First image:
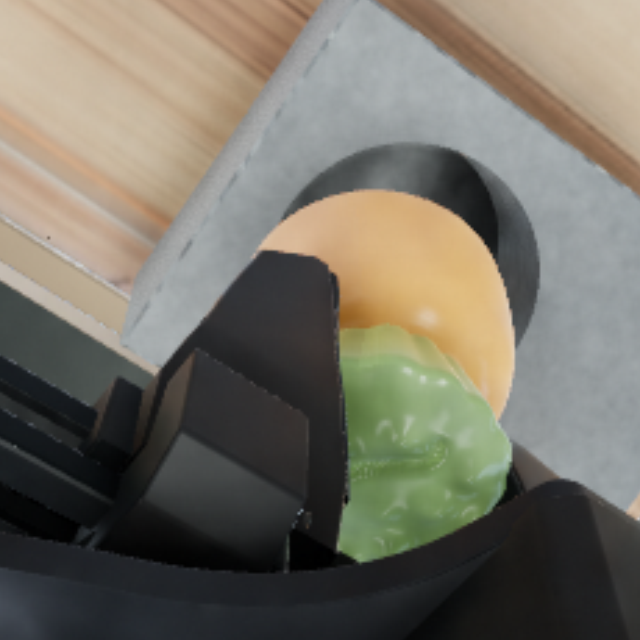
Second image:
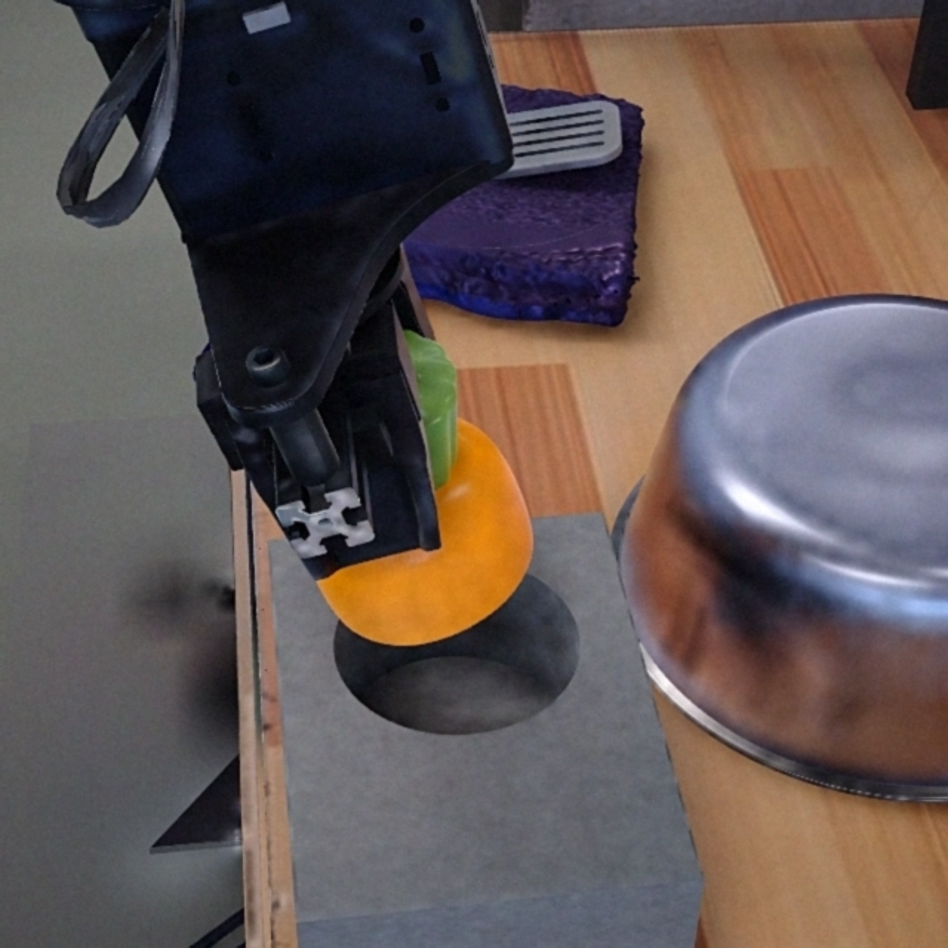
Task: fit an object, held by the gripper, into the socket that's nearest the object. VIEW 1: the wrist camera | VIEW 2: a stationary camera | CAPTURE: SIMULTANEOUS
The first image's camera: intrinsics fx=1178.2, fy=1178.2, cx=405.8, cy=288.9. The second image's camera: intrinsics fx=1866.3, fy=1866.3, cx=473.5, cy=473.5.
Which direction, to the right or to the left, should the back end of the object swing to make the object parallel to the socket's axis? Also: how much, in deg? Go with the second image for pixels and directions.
16° right
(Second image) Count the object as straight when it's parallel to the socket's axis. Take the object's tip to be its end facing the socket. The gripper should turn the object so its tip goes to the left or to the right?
So the tip goes to the left.
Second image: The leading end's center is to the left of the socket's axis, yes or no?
Yes
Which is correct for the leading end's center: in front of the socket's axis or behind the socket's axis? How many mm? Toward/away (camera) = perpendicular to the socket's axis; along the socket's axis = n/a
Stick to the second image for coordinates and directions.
5.4 mm behind
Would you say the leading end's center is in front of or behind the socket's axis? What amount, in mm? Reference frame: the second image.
5.4 mm behind
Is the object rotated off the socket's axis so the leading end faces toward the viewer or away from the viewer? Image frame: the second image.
Away
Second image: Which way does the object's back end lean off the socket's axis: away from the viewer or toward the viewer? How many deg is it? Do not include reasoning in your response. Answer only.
5° toward
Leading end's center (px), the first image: [372, 306]
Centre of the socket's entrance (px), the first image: [405, 283]
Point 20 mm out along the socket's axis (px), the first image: [429, 316]
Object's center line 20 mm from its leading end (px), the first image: [374, 383]
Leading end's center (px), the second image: [430, 562]
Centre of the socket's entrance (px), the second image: [457, 642]
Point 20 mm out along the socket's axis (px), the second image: [457, 561]
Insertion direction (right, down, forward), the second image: [-0.01, 0.75, 0.66]
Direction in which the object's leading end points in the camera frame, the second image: [0.26, 0.67, 0.70]
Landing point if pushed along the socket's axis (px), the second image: [430, 620]
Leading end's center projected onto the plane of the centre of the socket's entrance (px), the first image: [360, 283]
